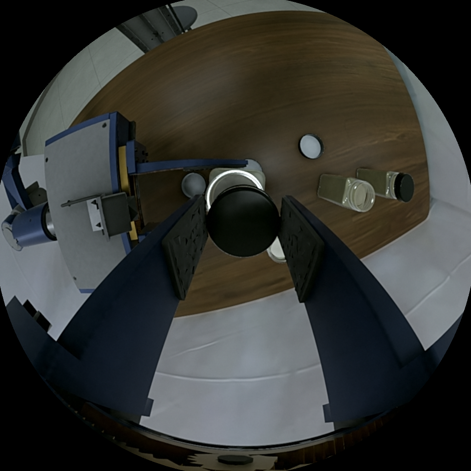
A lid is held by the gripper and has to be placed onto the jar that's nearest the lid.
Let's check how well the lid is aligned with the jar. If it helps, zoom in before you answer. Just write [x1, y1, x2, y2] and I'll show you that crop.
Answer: [160, 150, 310, 300]
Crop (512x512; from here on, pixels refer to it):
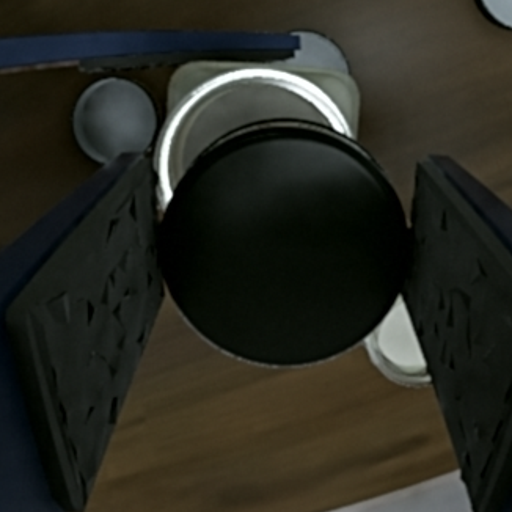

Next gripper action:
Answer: Shift the lid 6 mm left and 10 mm up in the image. Then guide it straight on.

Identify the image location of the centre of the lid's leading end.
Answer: [285, 235]

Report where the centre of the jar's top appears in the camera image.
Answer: [254, 174]

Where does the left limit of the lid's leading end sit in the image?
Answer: [169, 233]

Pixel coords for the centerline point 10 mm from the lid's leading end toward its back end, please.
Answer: [284, 251]

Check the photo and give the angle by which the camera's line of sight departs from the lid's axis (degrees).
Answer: 15 degrees

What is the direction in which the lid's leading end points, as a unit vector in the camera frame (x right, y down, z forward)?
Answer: [0.06, -0.35, 0.94]

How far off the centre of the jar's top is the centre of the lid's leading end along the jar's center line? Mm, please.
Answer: Unclear from nearly end-on: roughly 0 to 6 mm. A side view would settle it.

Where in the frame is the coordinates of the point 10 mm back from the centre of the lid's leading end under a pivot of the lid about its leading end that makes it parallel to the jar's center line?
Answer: [284, 252]
